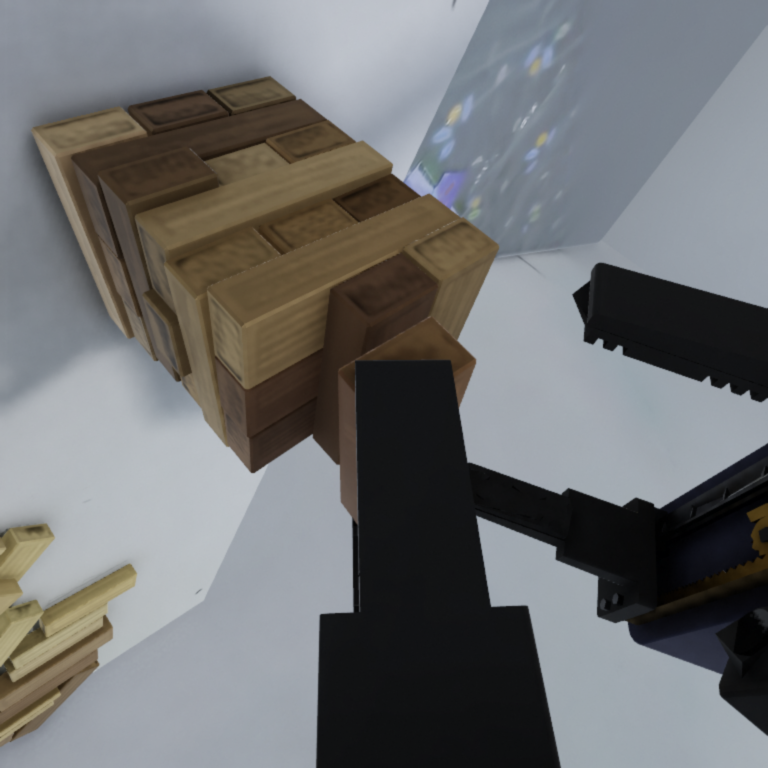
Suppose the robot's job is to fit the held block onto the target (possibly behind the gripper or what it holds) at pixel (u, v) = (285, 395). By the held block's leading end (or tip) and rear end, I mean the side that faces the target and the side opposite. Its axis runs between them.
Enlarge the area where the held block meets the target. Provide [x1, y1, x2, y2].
[150, 230, 510, 590]
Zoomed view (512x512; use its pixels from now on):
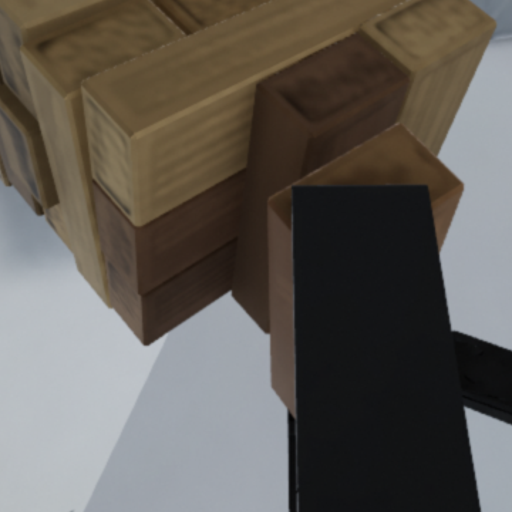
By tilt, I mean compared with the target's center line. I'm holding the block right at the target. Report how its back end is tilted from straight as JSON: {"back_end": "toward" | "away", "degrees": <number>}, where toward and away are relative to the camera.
{"back_end": "toward", "degrees": 4}
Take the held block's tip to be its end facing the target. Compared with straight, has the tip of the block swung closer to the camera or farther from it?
farther
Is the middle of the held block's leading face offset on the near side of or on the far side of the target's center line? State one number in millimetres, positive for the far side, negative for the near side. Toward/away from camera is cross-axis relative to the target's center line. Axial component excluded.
-3
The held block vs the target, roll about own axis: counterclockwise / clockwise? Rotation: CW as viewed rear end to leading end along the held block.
Counterclockwise
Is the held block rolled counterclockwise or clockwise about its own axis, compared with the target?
Counterclockwise
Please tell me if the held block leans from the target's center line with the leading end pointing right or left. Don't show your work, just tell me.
Right
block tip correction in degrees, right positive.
-4
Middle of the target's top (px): (192, 235)
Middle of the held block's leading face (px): (322, 278)
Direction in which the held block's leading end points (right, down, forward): [-0.61, -0.69, 0.39]
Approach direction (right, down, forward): [-0.67, -0.67, 0.32]
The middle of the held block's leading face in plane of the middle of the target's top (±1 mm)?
No
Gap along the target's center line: 23 mm
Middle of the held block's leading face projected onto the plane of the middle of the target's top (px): (234, 187)
